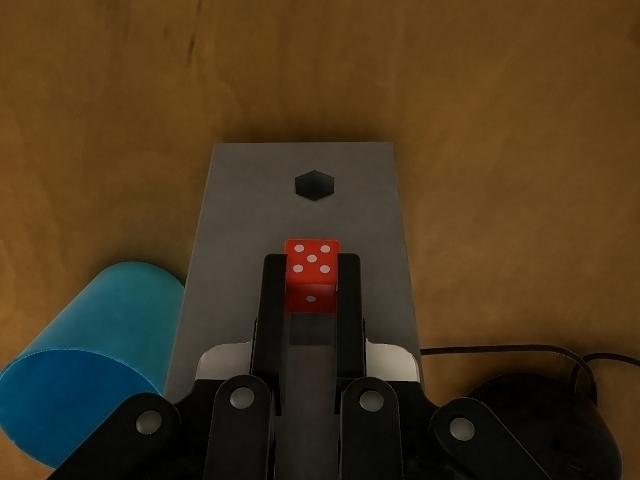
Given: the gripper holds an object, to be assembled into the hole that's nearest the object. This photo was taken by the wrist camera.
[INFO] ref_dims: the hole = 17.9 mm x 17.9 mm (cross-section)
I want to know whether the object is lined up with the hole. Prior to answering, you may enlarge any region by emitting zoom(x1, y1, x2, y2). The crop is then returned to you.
zoom(240, 240, 420, 420)
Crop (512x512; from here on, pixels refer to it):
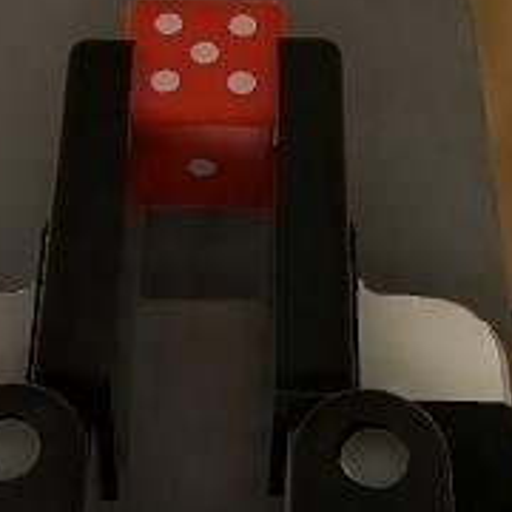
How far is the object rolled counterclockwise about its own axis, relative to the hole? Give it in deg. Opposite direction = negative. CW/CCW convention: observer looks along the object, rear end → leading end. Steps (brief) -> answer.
Across its leading end, its midline runs from [128, 149] to [279, 152]
Matched to the hole, that would run from [128, 150] to [279, 151]
So it's rolled about 1° clockwise
Answer: -1
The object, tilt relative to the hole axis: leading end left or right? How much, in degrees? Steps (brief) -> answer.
Leading end at [204, 151]
10 mm back along its center line: [204, 88]
If it were straight, that would be at [201, 89]
The difference has a component of 3.0 px right
At about 10.47 px/mm, that's 3.0 / 10.47 = 0.3 mm
Its rear end leans asin(0.3 / 10) = 2° that way, so its leading end points left
Answer: 2° left
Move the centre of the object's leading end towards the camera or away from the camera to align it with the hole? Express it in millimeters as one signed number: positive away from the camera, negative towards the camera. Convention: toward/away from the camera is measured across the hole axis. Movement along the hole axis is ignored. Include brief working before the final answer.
Leading end at [204, 151], hole at [206, 227]
Gap along the axis ≈ 18.8 mm
Pushed straight in, it lands at [208, 252]
Its miss has a component of 25.0 px towards the camera
Scale that way ≈ 7.74 px/mm
Offset = 25.0 / 7.74 = 3.2 mm
Answer: 3.2
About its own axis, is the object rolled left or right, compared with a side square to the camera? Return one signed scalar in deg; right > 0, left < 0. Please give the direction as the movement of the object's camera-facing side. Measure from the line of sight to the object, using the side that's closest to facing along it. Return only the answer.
-2
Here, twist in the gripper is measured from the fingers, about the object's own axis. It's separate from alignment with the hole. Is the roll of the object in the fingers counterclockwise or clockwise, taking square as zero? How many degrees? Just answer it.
0°
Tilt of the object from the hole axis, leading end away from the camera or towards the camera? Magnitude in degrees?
1° towards
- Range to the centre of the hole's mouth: 17.6 cm
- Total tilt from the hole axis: 2°
